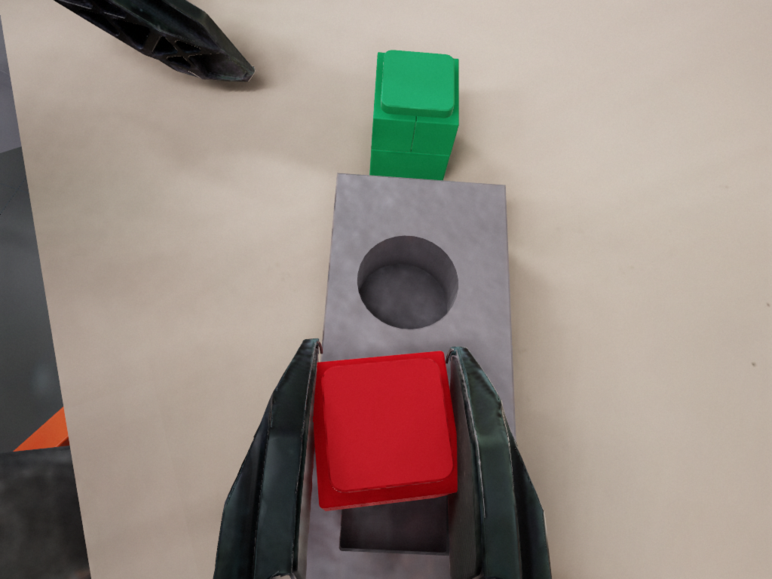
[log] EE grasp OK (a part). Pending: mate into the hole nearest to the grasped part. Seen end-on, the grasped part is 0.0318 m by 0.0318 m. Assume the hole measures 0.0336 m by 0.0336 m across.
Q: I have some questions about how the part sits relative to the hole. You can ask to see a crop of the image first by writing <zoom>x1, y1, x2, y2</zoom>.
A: <zoom>190, 219, 550, 579</zoom>
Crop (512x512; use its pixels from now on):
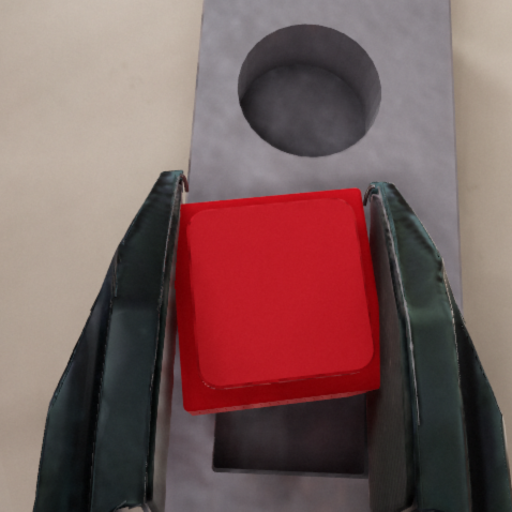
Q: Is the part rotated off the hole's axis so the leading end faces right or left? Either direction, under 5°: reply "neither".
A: neither
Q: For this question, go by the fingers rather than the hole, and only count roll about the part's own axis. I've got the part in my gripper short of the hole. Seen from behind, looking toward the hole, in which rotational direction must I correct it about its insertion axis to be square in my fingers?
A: Clockwise
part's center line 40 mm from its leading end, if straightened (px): (275, 289)
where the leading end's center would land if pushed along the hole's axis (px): (262, 325)
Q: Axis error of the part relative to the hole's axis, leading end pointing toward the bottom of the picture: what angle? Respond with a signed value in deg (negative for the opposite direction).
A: 0
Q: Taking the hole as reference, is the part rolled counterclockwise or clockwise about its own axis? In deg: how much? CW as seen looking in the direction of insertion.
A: counterclockwise, 9°
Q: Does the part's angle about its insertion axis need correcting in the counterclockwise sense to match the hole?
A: No.
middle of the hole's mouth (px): (300, 384)
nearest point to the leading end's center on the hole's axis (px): (302, 383)
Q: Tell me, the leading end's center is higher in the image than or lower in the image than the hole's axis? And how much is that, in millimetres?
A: higher, 11.6 mm
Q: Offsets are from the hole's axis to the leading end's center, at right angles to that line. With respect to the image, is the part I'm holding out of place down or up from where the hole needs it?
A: up
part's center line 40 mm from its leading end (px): (278, 291)
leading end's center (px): (263, 322)
